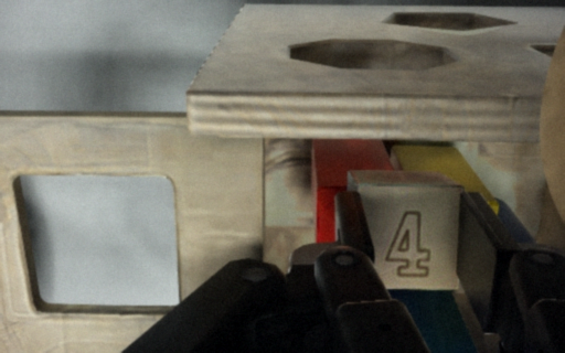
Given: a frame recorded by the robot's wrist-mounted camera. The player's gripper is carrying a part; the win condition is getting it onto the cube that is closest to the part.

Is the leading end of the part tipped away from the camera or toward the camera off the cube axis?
Away
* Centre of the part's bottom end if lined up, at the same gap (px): [362, 242]
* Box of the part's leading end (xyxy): [344, 169, 440, 261]
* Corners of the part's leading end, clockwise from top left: [347, 169], [440, 171], [436, 261], [344, 259]
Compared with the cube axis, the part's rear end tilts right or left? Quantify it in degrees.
3.9° right
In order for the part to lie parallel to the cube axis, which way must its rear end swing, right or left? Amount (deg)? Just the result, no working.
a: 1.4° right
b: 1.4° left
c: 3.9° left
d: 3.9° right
c
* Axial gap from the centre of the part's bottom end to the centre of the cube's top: 12.2 mm
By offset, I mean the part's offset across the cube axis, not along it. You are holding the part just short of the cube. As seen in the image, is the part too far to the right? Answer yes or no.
Yes
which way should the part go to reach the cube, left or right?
left
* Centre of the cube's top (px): [358, 225]
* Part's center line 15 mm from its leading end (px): [400, 226]
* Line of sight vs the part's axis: 15.1°
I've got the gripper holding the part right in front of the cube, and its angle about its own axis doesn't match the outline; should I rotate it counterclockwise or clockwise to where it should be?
Rotate it 1.5° counterclockwise.
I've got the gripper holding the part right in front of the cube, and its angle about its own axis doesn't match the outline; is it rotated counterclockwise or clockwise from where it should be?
It's rotated 1.5° clockwise from where it should be.
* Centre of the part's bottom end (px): [392, 216]
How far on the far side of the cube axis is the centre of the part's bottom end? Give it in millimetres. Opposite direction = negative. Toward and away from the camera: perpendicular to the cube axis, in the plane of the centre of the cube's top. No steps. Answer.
-6.4
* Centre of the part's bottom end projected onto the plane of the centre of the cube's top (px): [386, 200]
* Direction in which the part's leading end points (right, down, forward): [0.02, -0.15, 0.99]
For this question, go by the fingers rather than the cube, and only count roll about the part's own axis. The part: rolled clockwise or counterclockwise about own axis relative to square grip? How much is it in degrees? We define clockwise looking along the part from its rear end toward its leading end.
1.1° clockwise
